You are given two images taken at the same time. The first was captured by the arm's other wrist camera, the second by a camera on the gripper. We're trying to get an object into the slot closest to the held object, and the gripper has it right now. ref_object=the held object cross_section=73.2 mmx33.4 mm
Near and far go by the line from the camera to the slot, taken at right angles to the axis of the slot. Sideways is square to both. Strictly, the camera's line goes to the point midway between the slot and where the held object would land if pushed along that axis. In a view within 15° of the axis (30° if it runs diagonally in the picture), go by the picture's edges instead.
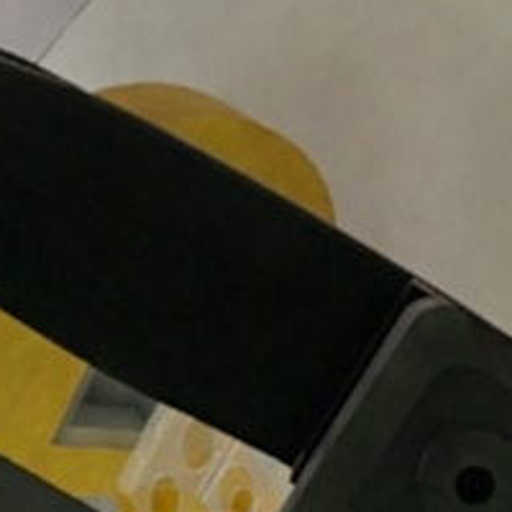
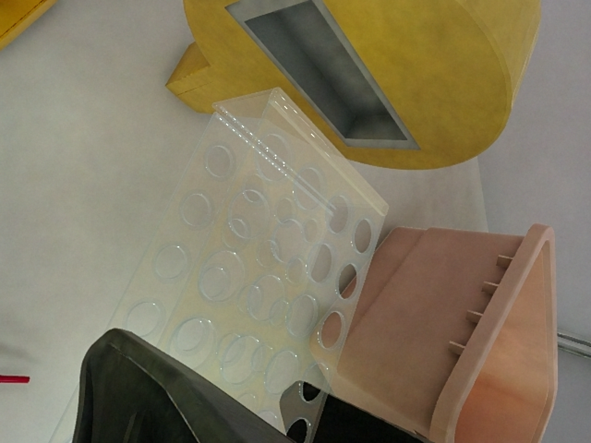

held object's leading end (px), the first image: (225, 379)
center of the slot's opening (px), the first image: (166, 327)
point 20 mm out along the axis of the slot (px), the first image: (204, 365)
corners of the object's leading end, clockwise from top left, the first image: (247, 242), (338, 277), (208, 489), (115, 482)
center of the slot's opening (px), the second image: (332, 85)
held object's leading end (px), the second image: (309, 158)
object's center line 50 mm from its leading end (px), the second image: (259, 281)
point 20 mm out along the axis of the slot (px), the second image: (312, 128)
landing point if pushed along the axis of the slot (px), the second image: (341, 89)
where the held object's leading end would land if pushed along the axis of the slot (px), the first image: (163, 318)
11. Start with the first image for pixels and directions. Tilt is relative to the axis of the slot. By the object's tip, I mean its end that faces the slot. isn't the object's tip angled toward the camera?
no
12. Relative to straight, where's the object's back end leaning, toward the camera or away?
It's leaning toward the camera.
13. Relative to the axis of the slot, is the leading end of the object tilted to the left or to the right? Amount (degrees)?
right, 3 deg
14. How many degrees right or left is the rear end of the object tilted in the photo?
3° left.
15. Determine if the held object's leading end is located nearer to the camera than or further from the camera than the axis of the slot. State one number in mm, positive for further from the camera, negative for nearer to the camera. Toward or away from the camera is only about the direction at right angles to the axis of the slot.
-4
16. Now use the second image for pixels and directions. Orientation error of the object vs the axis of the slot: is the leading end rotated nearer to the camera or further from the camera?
further
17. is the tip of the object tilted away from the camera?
yes
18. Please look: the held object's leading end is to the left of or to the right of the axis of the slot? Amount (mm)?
right, 4 mm
